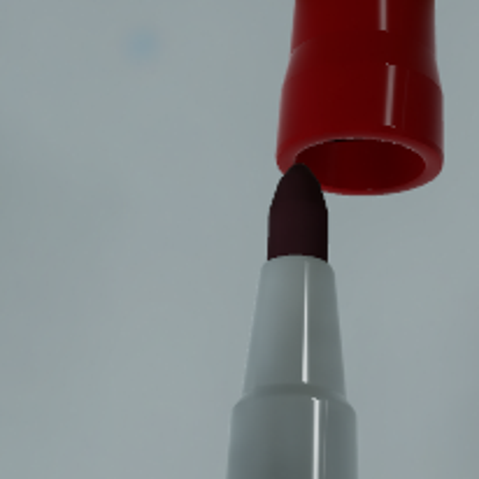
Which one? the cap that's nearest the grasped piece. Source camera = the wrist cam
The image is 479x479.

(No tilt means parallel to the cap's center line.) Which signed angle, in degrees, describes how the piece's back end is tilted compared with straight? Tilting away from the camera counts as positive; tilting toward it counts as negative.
-6°
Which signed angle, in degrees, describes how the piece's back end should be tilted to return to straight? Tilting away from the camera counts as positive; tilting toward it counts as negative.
+6°
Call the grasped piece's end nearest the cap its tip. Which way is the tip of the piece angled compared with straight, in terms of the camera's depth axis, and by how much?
Away from the camera, 6°
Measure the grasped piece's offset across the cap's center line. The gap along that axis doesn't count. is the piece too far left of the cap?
yes
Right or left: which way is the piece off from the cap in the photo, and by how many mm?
Left, 5 mm
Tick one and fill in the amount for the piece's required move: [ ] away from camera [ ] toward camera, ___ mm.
Away from camera, 8 mm
